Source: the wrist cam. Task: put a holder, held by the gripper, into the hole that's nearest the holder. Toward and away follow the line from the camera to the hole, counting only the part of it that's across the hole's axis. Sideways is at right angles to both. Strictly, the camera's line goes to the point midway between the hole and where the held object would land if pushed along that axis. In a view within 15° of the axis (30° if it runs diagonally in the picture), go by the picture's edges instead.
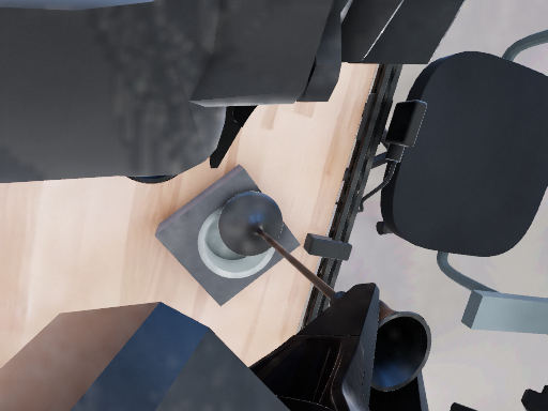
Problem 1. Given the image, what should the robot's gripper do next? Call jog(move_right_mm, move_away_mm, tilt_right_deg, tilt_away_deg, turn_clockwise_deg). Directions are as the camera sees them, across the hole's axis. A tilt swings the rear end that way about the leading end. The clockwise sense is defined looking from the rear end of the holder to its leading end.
jog(-20.1, 14.3, -6, 2, 0)
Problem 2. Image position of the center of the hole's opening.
(238, 241)
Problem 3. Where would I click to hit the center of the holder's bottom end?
(250, 223)
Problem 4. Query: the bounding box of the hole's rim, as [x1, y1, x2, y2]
[204, 209, 270, 272]
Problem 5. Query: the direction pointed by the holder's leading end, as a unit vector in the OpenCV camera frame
[-0.31, -0.16, 0.94]
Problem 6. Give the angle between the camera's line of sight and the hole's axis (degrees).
21
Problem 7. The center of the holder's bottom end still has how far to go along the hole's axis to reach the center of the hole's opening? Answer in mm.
Unclear from this far: roughly 0 to 26 mm. A closer look would settle it.
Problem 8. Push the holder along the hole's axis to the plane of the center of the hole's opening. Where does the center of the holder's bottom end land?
(250, 222)
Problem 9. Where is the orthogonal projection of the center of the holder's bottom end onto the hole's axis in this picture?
(238, 243)
